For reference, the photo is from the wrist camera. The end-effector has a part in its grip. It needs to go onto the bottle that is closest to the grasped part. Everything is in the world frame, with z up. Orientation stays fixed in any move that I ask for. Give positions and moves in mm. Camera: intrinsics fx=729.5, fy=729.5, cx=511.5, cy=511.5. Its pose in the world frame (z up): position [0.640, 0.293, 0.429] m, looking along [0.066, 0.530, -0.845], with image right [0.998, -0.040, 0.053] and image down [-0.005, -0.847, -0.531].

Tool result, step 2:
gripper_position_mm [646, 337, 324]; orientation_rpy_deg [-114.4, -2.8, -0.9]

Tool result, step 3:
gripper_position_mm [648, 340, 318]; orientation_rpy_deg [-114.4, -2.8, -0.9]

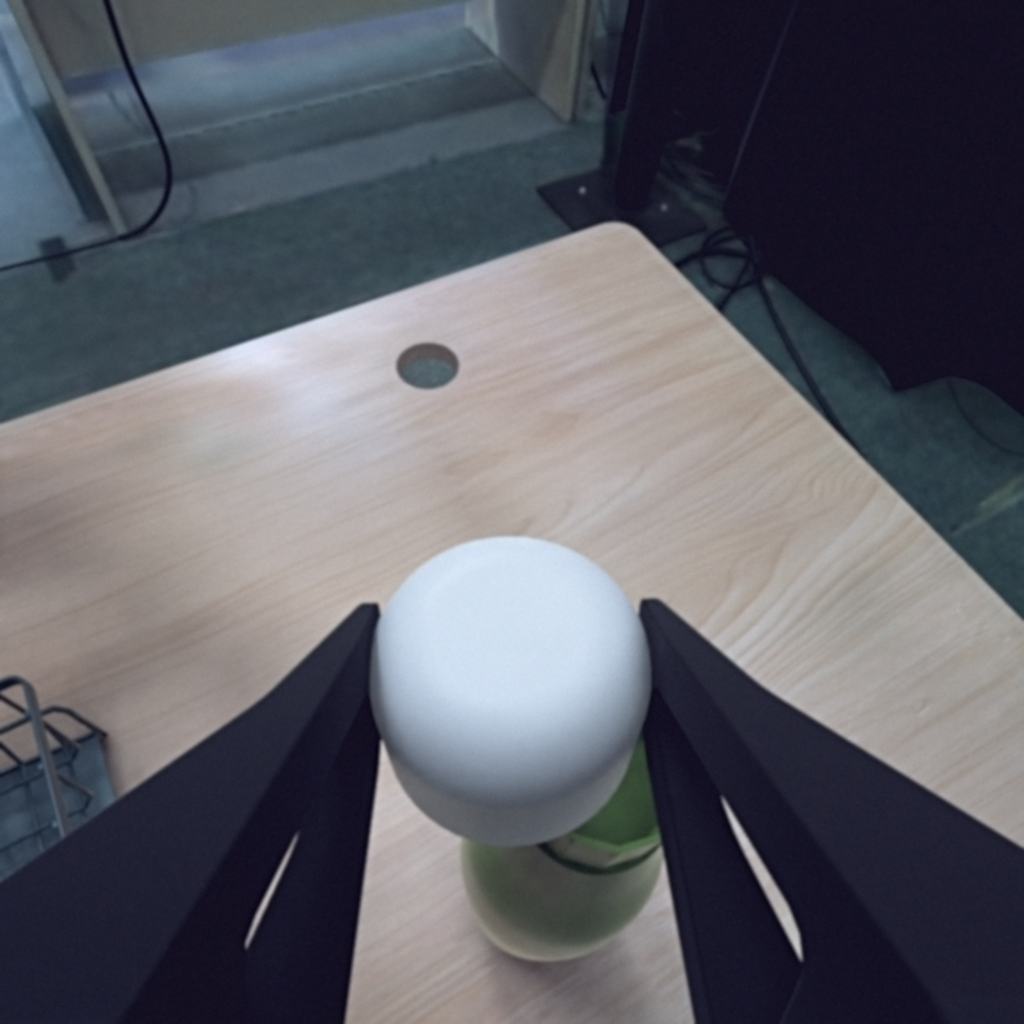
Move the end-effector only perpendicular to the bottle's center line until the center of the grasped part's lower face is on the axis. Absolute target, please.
[672, 340, 318]

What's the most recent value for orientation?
[-114.4, -2.8, -0.9]

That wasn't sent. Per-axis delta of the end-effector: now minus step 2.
[2, 3, -6]
